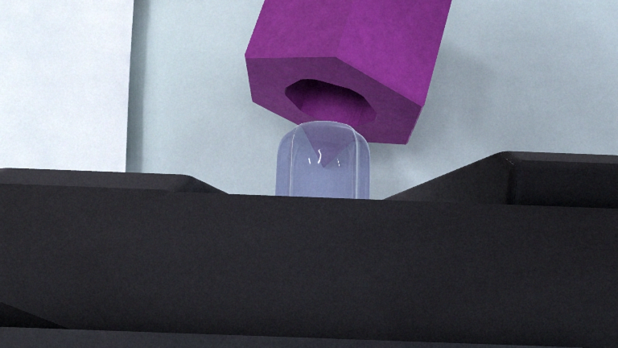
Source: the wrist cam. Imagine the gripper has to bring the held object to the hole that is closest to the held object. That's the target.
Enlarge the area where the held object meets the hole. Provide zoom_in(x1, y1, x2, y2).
zoom_in(260, 30, 450, 220)
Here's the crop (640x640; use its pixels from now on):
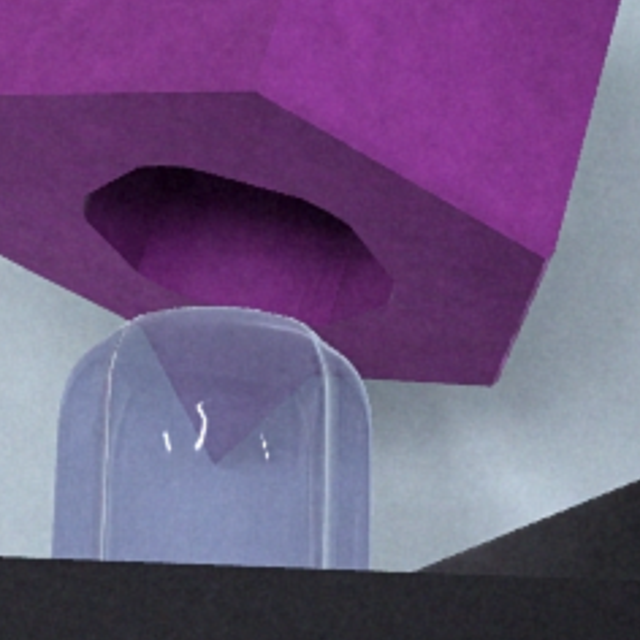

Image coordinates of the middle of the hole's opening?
[237, 250]

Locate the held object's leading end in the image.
[216, 335]

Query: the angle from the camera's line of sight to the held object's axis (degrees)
67°

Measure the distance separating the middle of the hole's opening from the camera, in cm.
14.5 cm

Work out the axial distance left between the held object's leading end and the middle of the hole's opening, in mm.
9 mm

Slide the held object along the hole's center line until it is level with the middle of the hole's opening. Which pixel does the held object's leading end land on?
[255, 211]

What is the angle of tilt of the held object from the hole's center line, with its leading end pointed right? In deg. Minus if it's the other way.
-14

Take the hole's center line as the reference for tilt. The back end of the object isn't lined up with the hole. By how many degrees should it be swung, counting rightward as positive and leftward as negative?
-14°

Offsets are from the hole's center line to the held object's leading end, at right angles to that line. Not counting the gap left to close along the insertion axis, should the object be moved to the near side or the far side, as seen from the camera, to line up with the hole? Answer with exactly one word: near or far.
far

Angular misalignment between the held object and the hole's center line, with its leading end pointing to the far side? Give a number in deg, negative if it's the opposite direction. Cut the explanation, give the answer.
3
